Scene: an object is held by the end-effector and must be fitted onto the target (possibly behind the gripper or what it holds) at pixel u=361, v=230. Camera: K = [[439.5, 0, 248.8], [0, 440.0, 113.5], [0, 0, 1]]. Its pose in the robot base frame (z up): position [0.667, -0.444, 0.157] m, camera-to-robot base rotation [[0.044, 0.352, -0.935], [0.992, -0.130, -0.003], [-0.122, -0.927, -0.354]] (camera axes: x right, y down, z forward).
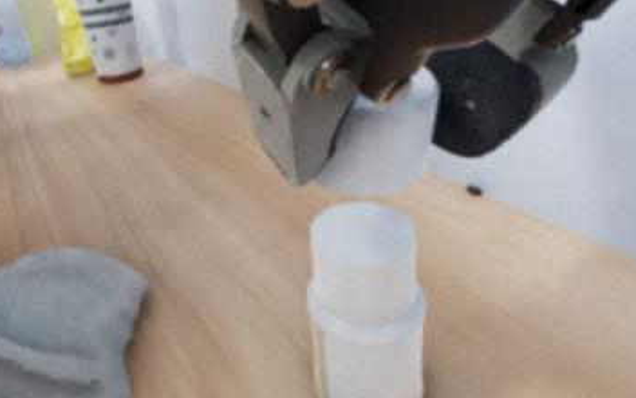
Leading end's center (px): (357, 153)
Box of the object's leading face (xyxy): [292, 120, 426, 196]
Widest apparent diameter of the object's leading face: 135 px
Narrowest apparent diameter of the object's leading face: 75 px
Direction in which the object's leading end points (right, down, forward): [0.06, 0.87, 0.49]
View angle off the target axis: 54°
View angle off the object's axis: 56°
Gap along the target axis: 29.0 mm
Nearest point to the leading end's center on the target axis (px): (358, 147)
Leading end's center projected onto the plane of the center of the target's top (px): (360, 239)
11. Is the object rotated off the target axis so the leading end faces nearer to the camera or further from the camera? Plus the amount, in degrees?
8° further
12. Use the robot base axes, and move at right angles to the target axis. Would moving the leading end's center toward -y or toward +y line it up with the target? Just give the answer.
+y
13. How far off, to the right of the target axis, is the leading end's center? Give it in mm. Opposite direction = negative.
-0.3
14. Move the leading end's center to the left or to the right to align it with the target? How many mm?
0.3 mm right
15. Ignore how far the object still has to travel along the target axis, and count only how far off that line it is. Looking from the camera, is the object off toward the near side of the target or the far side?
Near side
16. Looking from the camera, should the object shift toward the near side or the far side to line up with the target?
Far side
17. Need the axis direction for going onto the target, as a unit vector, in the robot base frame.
[0.00, 0.00, -1.00]
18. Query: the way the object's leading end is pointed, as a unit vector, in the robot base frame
[-0.15, -0.06, -0.99]
